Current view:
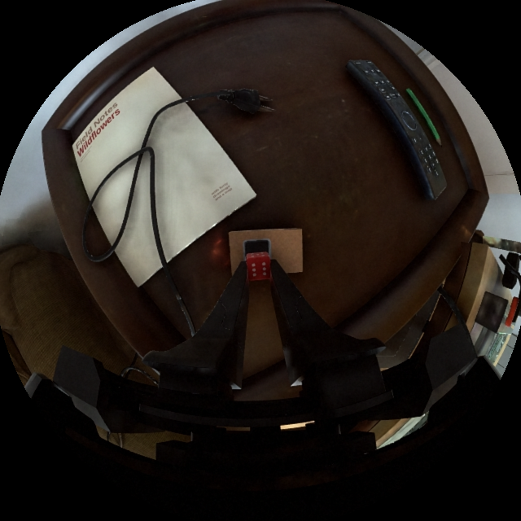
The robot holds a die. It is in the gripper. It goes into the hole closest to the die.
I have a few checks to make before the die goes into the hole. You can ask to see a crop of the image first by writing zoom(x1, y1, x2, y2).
zoom(230, 210, 330, 310)
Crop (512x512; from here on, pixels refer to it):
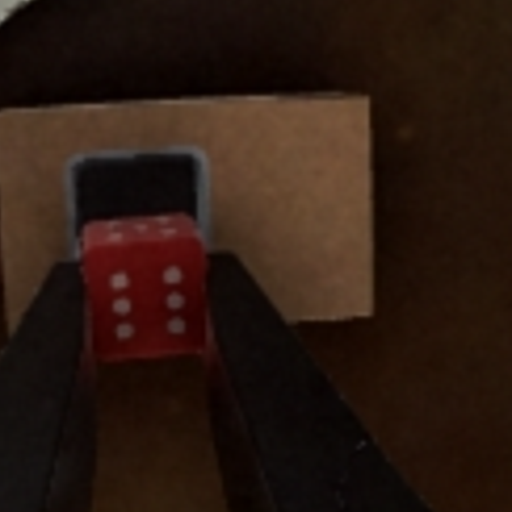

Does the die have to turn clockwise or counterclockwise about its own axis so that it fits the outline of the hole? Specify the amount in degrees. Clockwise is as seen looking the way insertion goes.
clockwise, 2.1°

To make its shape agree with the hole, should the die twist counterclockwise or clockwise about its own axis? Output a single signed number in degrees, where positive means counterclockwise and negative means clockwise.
-2.1

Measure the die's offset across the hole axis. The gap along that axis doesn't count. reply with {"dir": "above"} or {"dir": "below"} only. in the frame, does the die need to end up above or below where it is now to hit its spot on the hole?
{"dir": "above"}

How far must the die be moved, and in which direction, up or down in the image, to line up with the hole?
6.0 mm up

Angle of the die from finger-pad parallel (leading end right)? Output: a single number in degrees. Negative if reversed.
-2.3

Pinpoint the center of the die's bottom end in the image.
(141, 269)

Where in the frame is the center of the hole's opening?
(139, 220)

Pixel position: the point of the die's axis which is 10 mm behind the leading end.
(146, 293)

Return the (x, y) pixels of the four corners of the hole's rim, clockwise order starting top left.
(70, 159), (201, 152), (207, 279), (78, 288)

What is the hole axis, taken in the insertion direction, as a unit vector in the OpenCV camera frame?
[-0.06, -0.19, 0.98]

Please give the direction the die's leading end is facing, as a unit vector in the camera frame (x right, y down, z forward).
[-0.07, -0.27, 0.96]

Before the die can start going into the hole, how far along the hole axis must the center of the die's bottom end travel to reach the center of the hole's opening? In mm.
Can't tell exactly when looking along the axis: about 0 to 13 mm. A side view would settle it.

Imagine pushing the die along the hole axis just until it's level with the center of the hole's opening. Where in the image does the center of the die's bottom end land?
(141, 266)

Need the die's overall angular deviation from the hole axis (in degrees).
4.7°
